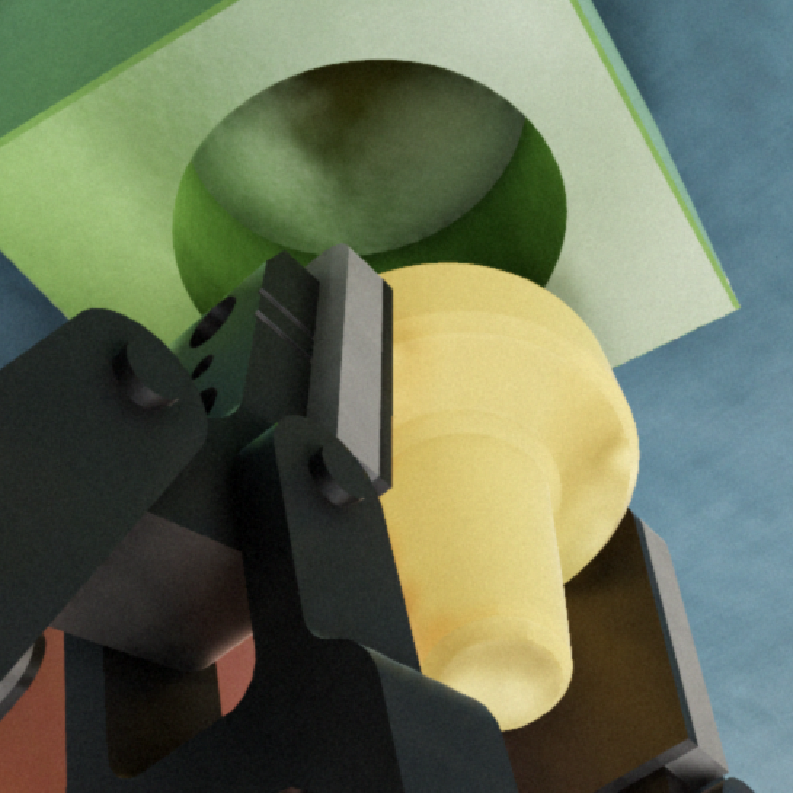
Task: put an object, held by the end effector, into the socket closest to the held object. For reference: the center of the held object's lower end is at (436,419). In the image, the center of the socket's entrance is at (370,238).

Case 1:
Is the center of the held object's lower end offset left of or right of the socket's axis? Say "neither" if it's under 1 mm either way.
right
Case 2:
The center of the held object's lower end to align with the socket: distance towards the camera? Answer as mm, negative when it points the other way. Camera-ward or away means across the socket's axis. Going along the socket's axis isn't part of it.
+22.0
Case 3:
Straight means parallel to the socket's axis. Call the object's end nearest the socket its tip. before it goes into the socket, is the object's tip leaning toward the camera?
no
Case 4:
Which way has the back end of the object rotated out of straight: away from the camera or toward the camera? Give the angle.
Toward the camera, 9.6°
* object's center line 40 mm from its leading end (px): (475,655)
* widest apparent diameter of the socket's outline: 396 px
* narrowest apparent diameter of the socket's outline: 322 px
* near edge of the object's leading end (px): (414,261)
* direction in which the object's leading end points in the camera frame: [-0.04, -0.52, 0.85]
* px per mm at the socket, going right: 9.0
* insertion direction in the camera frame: [-0.07, -0.65, 0.76]
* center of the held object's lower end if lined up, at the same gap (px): (375,276)
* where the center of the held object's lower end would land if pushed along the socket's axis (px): (430,379)
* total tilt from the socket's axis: 9.6 deg
